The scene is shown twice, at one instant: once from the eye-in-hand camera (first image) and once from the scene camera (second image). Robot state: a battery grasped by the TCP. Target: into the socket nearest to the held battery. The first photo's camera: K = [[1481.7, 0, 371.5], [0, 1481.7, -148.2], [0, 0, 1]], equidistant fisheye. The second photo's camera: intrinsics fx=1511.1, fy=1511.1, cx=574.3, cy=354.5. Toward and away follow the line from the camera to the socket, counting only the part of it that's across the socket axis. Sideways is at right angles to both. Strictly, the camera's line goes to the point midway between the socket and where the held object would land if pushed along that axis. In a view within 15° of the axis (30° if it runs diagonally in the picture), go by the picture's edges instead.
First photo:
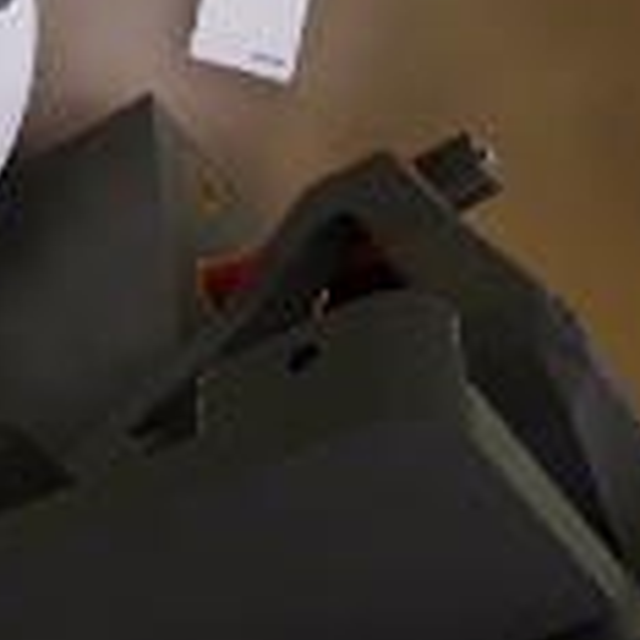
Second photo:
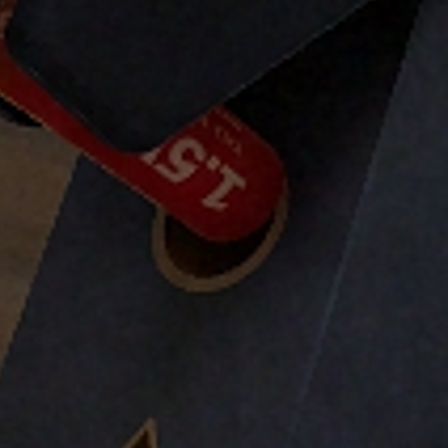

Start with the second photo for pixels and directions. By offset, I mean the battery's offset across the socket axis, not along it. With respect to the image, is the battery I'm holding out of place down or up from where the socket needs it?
up
